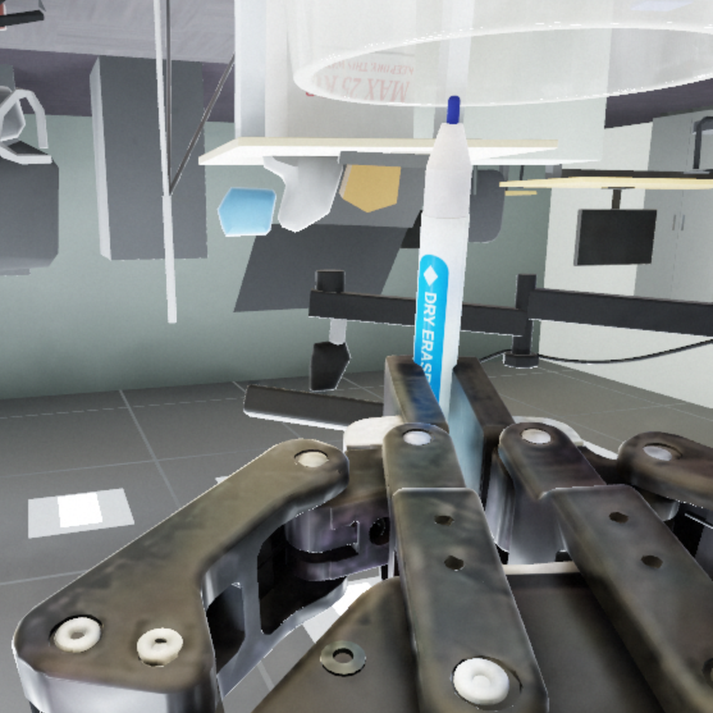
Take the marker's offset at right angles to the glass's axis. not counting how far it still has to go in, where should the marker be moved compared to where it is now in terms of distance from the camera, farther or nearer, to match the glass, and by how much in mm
nearer, 5.5 mm
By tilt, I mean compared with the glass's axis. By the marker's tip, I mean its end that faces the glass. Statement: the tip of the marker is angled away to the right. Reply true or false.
true
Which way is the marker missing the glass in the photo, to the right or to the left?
It's missing it to the left.
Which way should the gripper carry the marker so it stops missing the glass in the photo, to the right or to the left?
It should carry it to the right.
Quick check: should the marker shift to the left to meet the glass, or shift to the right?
It should shift to the right.
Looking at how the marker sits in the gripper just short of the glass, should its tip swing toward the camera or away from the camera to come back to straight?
Its tip should swing 11° away from the camera.
